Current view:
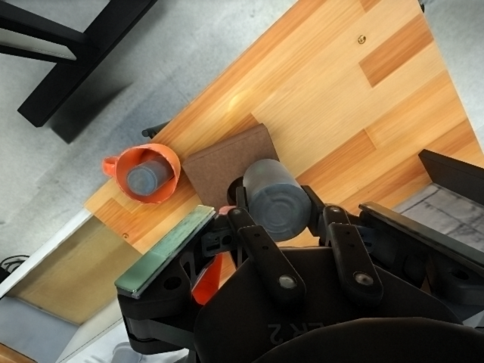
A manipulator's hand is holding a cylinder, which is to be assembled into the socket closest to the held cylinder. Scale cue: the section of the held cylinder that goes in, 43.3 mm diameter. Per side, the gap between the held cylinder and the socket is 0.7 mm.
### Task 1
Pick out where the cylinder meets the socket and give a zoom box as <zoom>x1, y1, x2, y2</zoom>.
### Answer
<zoom>200, 100, 330, 230</zoom>
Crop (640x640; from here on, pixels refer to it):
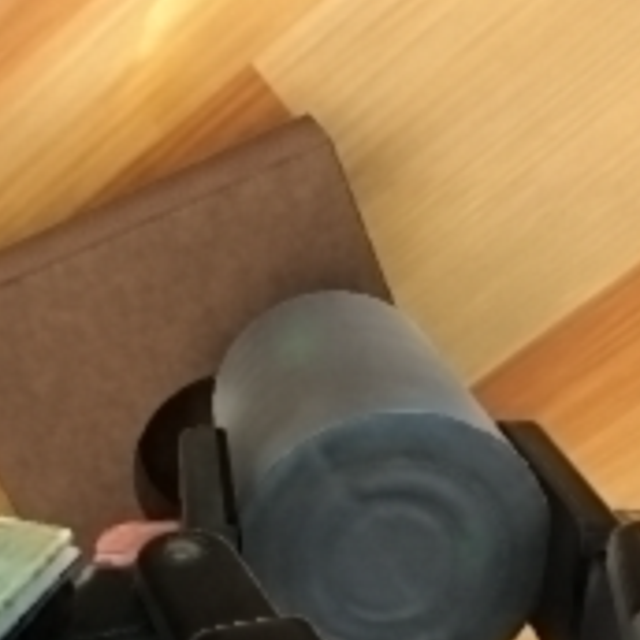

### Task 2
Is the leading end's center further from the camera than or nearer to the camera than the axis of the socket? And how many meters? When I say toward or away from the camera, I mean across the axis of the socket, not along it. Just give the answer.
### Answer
Nearer, 0.017 m

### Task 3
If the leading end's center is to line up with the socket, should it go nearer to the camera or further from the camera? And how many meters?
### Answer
Further, 0.017 m

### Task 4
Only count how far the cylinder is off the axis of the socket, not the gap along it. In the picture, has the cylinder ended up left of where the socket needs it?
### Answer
No

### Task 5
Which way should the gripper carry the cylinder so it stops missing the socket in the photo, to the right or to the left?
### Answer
It should carry it to the left.

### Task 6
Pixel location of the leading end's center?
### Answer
[328, 402]

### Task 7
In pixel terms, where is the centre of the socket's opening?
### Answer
[243, 473]

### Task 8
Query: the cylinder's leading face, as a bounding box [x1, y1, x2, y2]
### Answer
[213, 290, 443, 507]

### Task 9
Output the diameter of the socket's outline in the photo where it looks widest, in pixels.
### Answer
219 px

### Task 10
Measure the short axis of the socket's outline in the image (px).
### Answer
197 px

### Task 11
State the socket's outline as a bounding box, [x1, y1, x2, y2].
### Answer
[133, 370, 351, 569]

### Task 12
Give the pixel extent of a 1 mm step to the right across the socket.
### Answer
4.9

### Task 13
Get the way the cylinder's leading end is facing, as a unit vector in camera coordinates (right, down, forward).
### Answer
[-0.04, -0.35, 0.94]

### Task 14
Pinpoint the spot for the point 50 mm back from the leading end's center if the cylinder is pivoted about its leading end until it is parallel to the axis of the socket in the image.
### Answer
[371, 530]

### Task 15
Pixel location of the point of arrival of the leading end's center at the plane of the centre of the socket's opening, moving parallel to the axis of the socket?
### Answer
[320, 380]
